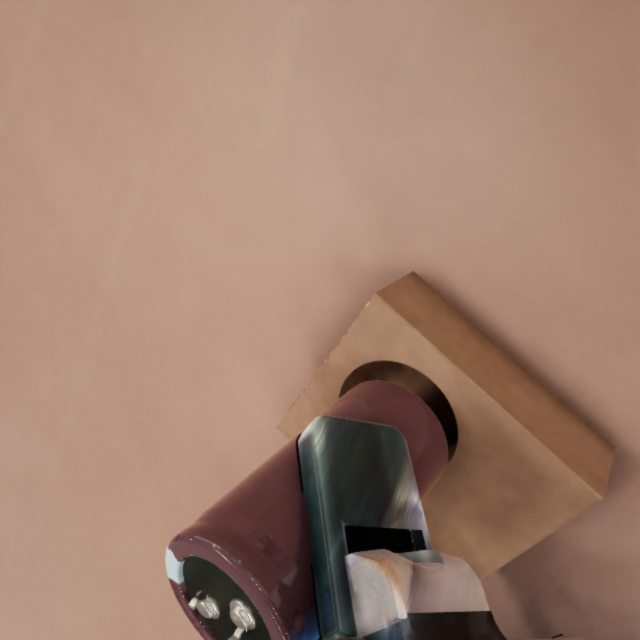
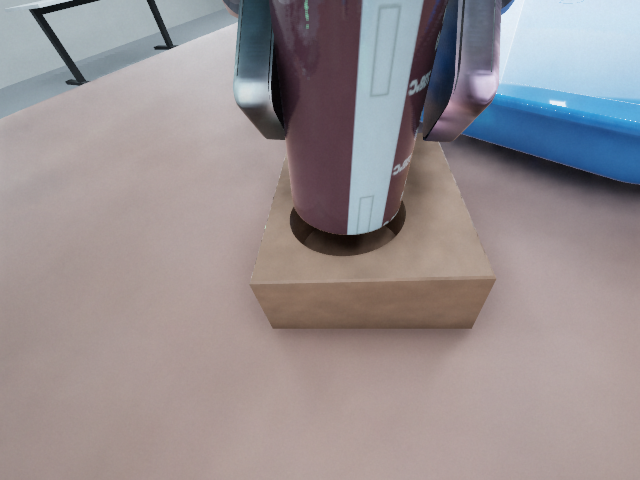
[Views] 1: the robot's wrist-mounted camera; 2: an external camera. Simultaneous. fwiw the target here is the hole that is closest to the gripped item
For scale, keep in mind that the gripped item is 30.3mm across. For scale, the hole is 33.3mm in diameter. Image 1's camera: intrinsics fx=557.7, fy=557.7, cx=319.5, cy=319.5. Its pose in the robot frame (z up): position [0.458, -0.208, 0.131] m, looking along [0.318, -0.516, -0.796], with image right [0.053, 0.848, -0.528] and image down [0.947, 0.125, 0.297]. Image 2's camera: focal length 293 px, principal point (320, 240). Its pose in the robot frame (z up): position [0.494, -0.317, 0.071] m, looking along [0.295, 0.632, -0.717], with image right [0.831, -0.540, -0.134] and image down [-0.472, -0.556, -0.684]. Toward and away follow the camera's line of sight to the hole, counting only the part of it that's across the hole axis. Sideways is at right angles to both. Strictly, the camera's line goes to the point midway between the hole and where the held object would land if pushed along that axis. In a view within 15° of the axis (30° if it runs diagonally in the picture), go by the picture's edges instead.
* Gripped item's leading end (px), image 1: (393, 432)
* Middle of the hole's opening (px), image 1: (394, 421)
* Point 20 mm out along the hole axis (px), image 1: (357, 460)
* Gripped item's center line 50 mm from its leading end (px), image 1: (261, 571)
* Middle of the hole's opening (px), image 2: (346, 212)
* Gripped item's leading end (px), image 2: (345, 198)
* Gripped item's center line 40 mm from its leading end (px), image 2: (355, 29)
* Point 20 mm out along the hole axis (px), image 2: (340, 149)
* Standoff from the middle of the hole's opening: 3.6 mm
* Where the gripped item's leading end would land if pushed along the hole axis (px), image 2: (346, 208)
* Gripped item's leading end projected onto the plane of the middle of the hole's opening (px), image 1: (399, 426)

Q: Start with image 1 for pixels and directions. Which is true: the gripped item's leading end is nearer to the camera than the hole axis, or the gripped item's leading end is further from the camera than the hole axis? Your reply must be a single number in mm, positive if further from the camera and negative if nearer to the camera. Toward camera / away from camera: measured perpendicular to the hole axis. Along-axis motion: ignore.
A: +0.1

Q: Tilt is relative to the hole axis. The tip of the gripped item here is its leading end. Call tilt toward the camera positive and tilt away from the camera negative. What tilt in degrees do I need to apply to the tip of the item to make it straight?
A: -6.5°

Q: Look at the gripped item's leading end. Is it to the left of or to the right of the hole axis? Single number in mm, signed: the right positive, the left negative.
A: +1.7

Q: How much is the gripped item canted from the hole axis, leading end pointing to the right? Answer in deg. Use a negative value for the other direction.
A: +0.6
